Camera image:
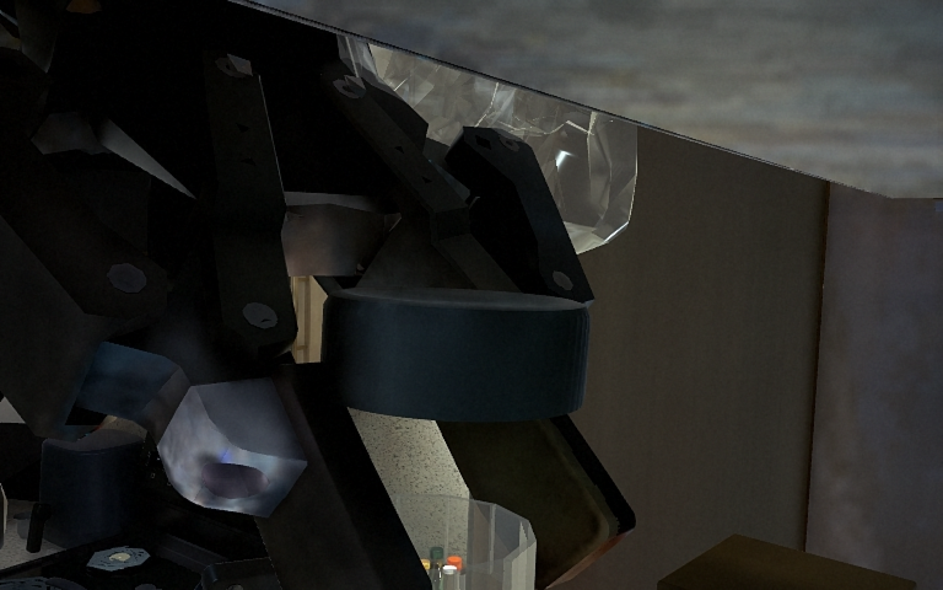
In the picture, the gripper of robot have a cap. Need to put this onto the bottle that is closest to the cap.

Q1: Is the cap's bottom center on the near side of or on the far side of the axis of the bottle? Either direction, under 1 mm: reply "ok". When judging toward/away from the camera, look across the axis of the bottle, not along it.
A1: ok

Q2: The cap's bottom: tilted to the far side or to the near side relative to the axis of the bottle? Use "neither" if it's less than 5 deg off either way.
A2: neither

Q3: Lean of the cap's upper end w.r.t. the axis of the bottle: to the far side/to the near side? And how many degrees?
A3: 0 deg

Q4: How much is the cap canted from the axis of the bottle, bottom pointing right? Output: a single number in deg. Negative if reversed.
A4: -1

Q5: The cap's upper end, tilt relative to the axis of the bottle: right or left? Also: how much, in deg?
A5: right, 1 deg

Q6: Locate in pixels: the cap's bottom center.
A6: (451, 394)

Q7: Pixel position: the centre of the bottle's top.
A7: (423, 528)

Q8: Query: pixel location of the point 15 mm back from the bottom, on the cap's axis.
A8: (456, 298)

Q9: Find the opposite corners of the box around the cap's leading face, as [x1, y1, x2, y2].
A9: [319, 371, 584, 424]

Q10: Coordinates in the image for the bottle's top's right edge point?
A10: (535, 531)

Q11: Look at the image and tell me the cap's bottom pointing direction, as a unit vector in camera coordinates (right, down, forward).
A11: [-0.05, 1.00, 0.07]

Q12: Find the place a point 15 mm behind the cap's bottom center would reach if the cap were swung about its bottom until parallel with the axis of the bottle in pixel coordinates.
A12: (455, 298)

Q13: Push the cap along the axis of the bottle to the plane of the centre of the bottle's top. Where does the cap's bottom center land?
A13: (446, 527)
